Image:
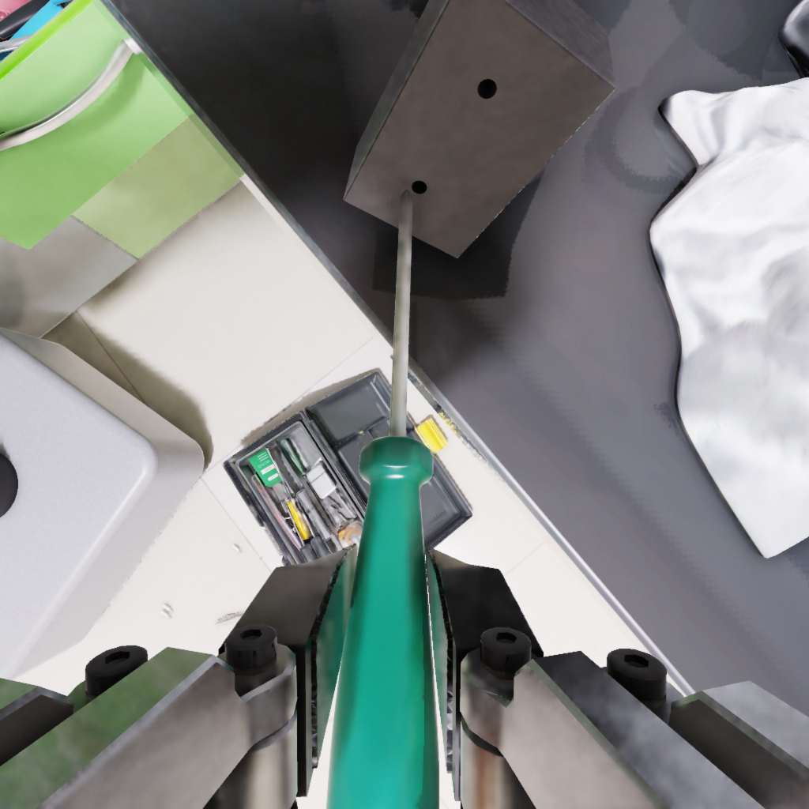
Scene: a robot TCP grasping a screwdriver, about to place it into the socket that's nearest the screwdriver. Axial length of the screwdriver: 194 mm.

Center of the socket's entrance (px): [419, 187]
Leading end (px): [406, 193]
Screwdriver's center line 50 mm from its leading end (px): [403, 304]
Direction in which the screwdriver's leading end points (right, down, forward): [0.03, -0.90, 0.44]
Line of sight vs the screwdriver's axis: 39.5°
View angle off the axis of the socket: 38.2°
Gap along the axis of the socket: 5.8 mm
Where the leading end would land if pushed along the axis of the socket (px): [408, 182]
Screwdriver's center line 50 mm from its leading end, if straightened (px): [389, 301]
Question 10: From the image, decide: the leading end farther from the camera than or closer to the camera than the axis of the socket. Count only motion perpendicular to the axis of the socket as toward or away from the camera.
Closer
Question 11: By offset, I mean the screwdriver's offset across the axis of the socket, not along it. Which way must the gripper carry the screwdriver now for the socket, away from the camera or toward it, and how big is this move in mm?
Away from the camera, 1.3 mm.
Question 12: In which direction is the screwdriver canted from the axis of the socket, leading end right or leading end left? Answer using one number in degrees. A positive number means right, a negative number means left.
-5.1
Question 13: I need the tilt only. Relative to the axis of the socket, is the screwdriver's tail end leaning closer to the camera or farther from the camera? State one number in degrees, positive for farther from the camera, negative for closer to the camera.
+0.3
